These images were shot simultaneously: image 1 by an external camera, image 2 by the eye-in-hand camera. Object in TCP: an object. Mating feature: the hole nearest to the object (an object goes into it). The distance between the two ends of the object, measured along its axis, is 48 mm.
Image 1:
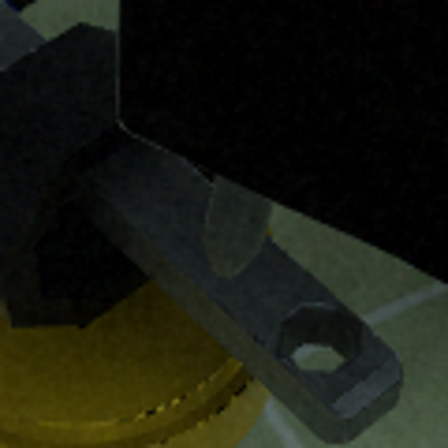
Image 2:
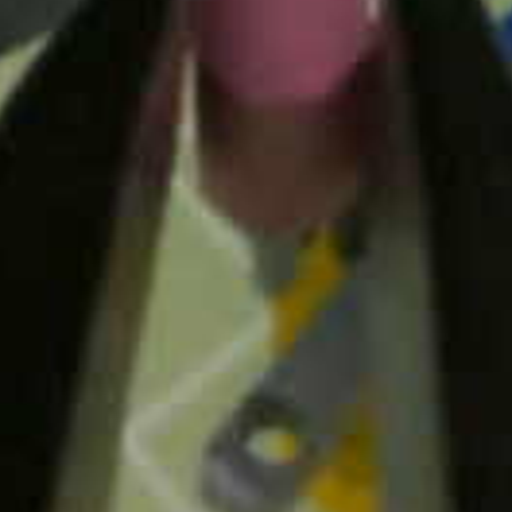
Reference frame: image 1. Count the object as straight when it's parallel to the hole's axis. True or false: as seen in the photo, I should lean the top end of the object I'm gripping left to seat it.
True
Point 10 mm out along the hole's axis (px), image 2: x=276, y=371
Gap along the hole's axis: 9 mm
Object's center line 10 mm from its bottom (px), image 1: x=241, y=202
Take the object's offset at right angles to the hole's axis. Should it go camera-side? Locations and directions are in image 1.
Yes.
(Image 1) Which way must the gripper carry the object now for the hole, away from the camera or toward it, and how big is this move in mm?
Toward the camera, 1 mm.
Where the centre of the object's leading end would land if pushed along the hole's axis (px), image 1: x=224, y=325
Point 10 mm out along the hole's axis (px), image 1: x=326, y=276
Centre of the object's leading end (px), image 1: x=225, y=268
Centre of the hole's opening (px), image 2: x=274, y=427
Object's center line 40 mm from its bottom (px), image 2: x=279, y=74
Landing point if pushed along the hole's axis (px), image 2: x=273, y=344
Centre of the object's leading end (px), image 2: x=274, y=293
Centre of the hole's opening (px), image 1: x=319, y=338
